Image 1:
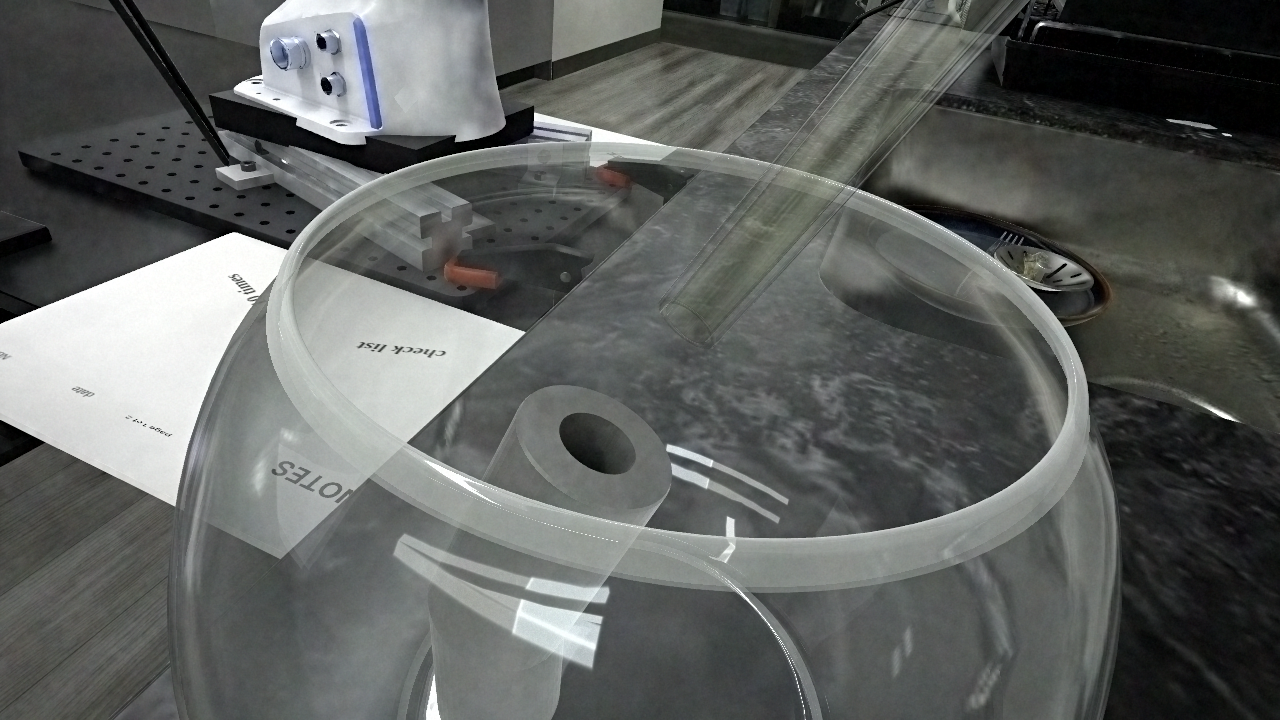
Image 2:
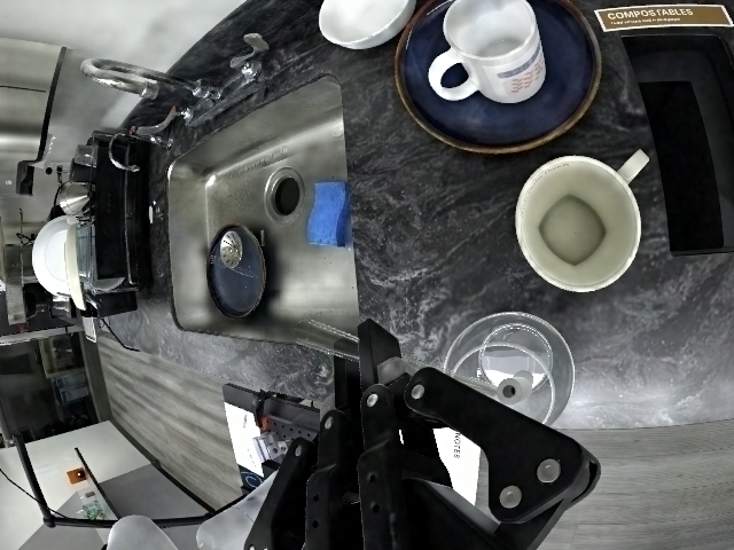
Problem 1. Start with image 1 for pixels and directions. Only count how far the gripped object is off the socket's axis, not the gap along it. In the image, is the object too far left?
No
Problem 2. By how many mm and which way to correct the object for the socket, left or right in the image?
2 mm left
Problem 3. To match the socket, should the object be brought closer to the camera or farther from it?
Closer
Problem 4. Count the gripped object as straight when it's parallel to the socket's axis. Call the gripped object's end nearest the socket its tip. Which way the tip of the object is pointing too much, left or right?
It points too much to the left.
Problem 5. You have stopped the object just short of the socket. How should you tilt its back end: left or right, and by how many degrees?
Left, 7.8°
